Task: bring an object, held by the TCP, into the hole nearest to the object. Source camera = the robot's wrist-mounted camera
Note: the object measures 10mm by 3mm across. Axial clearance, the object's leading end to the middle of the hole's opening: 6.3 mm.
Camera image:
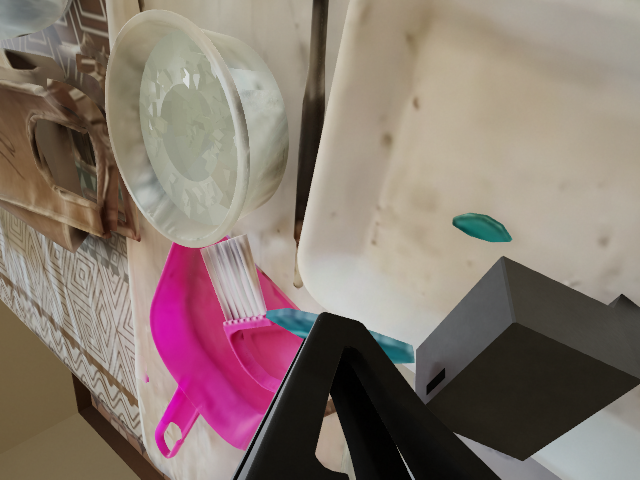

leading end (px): [415, 358]
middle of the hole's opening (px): [435, 381]
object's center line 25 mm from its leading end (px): [345, 336]
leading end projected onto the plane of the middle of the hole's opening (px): [432, 365]
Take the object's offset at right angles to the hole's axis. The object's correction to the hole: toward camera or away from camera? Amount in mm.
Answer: Toward camera, 6.5 mm.
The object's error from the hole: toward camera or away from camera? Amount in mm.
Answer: Away from camera, 6.5 mm.
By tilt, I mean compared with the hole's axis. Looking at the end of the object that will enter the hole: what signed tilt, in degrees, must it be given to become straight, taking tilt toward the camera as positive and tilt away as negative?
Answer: 6.6°
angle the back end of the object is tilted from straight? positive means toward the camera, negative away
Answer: +6.6°
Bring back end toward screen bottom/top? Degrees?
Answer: Toward screen top, 6.0°
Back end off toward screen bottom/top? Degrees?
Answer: Toward screen bottom, 6.0°
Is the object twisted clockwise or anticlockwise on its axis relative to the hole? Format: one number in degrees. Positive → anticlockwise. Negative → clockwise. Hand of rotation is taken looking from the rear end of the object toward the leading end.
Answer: 4.8
